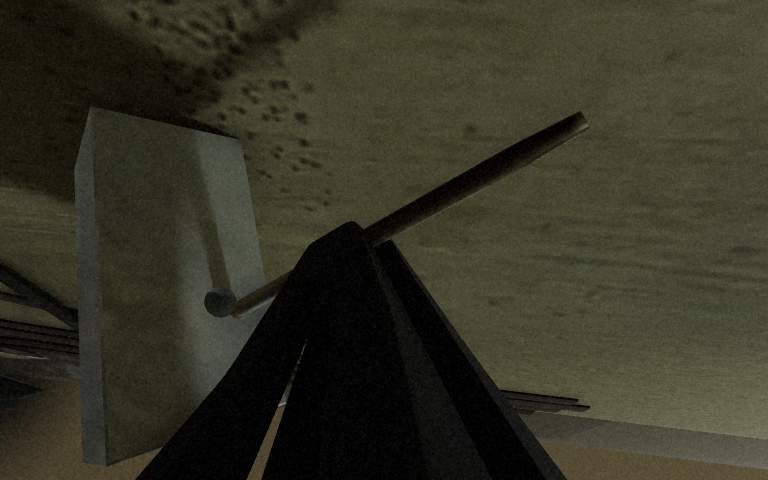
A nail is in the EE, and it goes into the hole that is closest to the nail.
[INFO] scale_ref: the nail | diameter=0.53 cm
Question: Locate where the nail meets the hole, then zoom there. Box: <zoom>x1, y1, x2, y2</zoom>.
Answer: <zoom>180, 260, 300, 380</zoom>
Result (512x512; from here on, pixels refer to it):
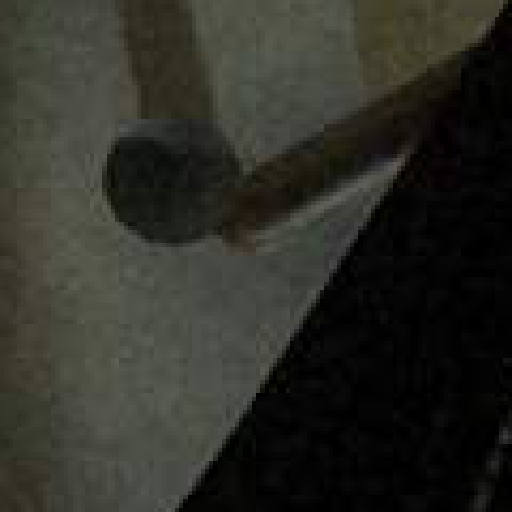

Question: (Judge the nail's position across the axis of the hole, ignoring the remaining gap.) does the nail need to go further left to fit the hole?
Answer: yes

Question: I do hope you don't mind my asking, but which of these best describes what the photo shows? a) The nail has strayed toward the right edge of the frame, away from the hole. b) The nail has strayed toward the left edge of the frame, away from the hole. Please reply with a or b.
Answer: a

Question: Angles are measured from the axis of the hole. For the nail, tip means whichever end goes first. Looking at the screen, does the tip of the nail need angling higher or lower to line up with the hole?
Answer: Higher

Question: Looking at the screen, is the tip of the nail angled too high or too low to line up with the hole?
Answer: Too low

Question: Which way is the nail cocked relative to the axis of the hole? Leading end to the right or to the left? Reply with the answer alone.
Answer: left

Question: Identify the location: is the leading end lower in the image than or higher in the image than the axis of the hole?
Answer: lower

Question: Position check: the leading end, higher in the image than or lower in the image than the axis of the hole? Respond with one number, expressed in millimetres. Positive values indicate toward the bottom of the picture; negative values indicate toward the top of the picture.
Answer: 2.8
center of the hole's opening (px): (175, 178)
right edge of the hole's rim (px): (241, 194)
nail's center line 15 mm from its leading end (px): (385, 137)
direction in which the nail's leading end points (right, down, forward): [-0.80, 0.43, 0.43]
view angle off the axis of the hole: 25°
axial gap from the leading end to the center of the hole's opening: 3.1 mm
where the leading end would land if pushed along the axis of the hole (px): (217, 230)
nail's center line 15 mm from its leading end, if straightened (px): (338, 159)
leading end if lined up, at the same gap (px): (193, 166)
